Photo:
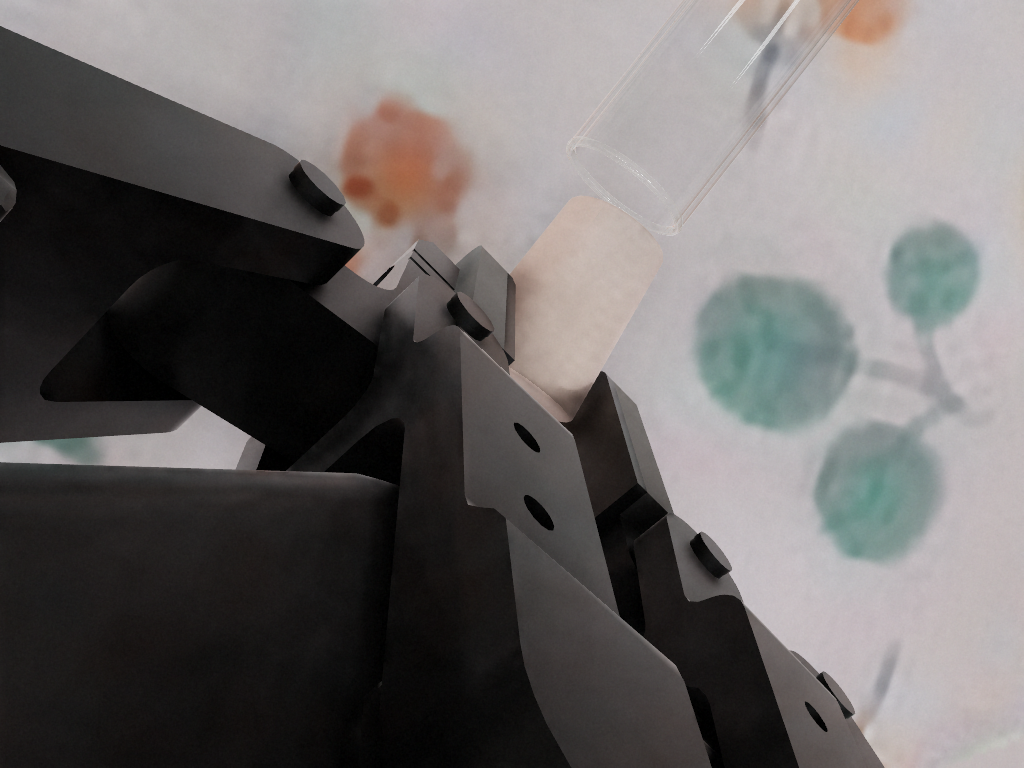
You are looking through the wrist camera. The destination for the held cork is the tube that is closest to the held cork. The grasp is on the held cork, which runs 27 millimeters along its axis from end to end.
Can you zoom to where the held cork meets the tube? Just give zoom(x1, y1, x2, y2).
zoom(460, 170, 800, 510)
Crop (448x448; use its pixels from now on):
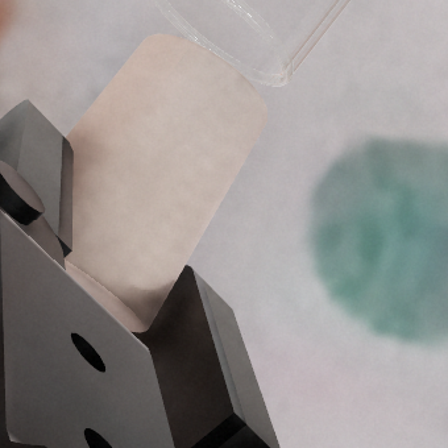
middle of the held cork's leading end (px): (207, 78)
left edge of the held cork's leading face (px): (145, 36)
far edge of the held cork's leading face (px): (191, 98)
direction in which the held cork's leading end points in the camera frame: [0.56, -0.81, 0.16]
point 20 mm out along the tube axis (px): (94, 176)
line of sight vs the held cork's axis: 70°
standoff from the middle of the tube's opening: 4 mm
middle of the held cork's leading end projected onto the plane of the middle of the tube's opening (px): (227, 53)

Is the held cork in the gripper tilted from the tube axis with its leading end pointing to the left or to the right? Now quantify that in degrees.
4° left

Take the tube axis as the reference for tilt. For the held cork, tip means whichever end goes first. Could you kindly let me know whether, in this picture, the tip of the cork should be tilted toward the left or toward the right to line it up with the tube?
The tip should be tilted toward the right.

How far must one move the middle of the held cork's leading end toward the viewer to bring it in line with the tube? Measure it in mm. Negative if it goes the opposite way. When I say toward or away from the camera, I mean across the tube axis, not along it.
4

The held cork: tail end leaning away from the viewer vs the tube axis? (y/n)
no

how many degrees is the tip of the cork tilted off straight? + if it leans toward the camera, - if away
-6°
